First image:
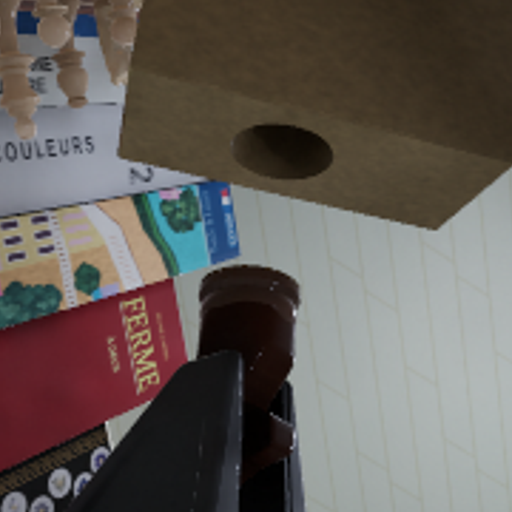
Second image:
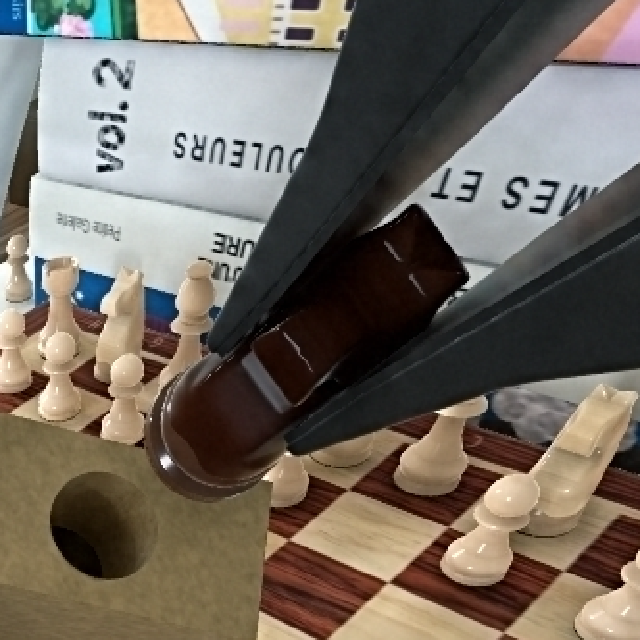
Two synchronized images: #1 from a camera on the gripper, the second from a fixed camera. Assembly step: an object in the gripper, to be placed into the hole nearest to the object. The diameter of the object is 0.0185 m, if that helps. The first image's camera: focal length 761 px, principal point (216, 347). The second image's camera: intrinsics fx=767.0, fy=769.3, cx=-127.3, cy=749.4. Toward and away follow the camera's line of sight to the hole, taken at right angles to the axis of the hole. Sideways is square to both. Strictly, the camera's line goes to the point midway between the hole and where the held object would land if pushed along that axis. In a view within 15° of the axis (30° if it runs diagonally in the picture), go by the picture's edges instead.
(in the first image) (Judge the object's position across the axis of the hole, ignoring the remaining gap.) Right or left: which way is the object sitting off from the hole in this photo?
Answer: left

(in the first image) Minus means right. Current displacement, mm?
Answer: 2 mm

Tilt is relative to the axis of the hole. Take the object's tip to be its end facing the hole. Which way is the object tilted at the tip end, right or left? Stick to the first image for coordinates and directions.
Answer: Left

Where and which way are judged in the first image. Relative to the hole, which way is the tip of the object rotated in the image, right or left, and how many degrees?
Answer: Left, 4 degrees

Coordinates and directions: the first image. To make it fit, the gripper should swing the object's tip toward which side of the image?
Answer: Right

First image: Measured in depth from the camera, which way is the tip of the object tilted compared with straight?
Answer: Away from the camera
